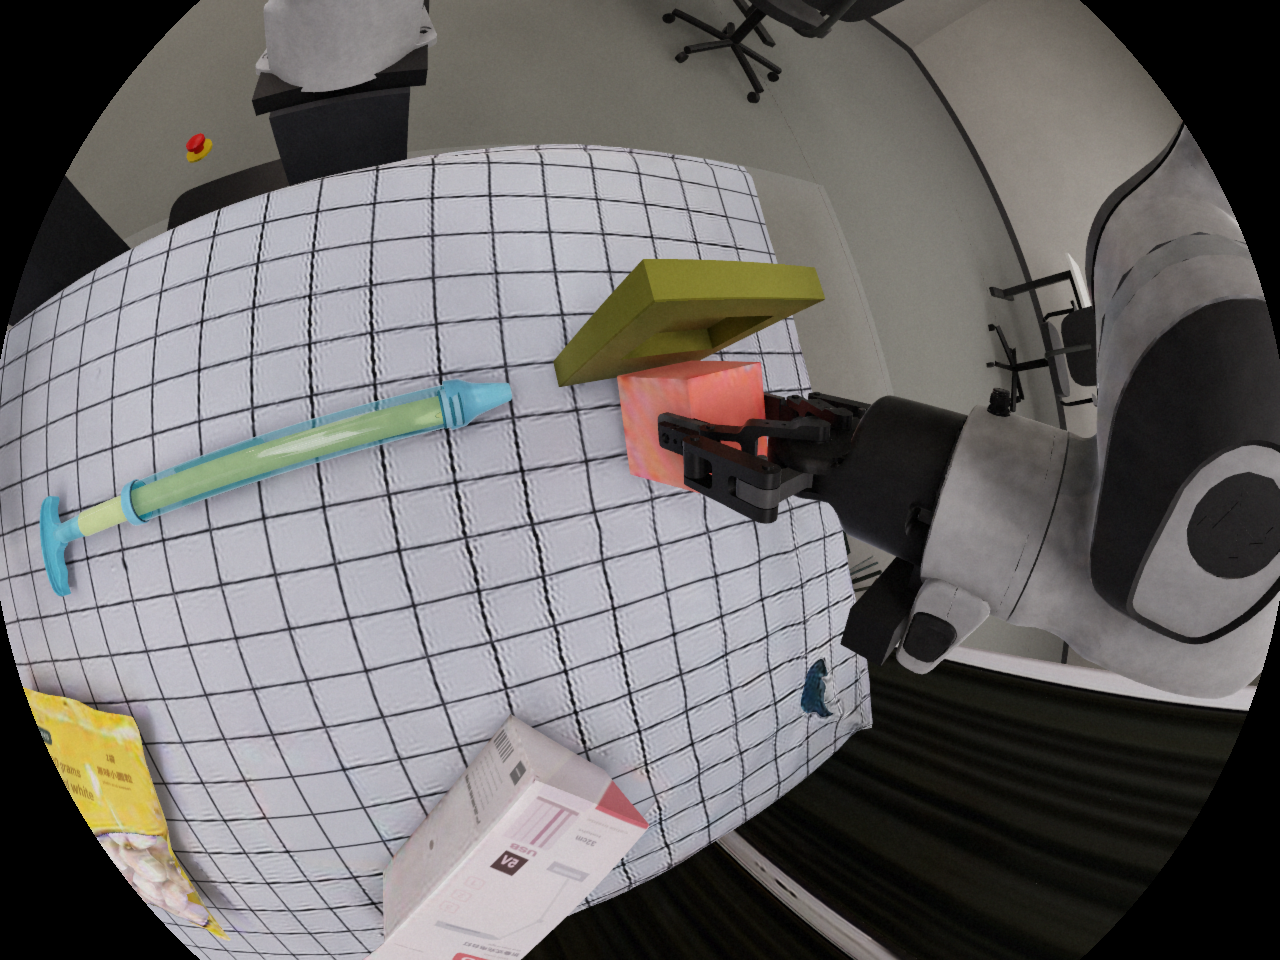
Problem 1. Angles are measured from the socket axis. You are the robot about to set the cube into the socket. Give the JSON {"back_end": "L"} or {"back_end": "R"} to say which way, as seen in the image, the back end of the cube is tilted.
{"back_end": "L"}

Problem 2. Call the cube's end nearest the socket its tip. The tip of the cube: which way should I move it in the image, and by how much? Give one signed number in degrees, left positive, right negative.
8°

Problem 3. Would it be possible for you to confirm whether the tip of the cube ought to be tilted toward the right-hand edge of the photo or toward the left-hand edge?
It ought to be tilted toward the left-hand edge.

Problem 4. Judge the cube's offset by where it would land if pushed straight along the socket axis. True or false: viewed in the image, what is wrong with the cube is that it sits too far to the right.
False

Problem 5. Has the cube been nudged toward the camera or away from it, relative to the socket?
Away from it

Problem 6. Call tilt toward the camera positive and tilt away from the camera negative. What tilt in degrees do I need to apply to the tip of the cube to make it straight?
-16°

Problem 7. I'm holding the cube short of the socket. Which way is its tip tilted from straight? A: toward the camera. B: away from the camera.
A

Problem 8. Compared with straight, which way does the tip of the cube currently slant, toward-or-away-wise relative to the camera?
Toward the camera
